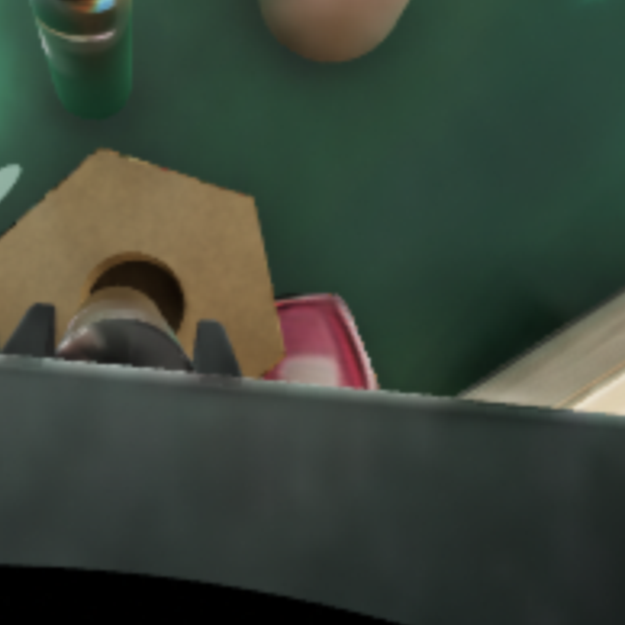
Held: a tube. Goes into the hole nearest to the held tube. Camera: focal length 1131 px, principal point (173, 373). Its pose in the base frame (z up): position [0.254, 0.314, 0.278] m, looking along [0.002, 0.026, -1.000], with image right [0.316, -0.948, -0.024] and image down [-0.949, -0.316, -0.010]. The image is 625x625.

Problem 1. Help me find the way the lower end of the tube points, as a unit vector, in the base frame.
[0.10, 0.11, -0.99]
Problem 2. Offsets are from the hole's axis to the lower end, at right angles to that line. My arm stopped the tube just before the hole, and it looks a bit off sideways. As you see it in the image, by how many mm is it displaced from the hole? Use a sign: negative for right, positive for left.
+2 mm
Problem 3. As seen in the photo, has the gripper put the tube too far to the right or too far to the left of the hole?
It has put it too far to the left.
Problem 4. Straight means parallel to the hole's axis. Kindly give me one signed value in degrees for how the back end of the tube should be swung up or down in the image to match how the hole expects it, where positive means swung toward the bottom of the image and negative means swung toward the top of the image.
-7°
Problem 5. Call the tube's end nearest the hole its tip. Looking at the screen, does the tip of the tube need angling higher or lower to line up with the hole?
Lower
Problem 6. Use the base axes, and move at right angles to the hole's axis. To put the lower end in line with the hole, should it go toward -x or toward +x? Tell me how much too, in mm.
7 mm +x
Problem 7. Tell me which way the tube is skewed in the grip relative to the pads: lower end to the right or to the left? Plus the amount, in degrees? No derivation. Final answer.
1 degree left
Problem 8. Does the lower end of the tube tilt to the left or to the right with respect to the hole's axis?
left
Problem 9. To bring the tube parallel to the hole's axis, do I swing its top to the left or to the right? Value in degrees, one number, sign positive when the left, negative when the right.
4
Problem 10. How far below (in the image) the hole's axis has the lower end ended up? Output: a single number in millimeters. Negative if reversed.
7
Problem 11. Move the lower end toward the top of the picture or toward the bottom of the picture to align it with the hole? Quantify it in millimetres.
7 mm up
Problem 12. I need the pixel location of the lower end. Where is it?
(118, 332)
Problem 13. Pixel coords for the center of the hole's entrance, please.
(131, 305)
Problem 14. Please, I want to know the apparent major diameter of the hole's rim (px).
107
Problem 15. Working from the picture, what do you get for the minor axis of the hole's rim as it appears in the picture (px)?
105
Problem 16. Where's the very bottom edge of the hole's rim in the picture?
(131, 358)
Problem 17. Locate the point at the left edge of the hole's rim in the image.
(78, 305)
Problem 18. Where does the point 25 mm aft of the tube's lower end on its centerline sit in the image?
(118, 343)
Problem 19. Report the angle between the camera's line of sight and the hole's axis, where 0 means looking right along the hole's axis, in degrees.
5
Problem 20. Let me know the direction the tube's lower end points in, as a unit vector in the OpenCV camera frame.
[-0.05, -0.12, 0.99]
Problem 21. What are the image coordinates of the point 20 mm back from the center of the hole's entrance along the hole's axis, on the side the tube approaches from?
(125, 298)
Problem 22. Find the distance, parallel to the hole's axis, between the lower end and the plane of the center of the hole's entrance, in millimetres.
Hard to tell when looking along the axis: about 1 to 28 mm. A side view would settle it.
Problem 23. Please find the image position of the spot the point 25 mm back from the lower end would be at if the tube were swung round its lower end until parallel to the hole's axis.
(108, 326)
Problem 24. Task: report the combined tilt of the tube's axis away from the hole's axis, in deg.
9
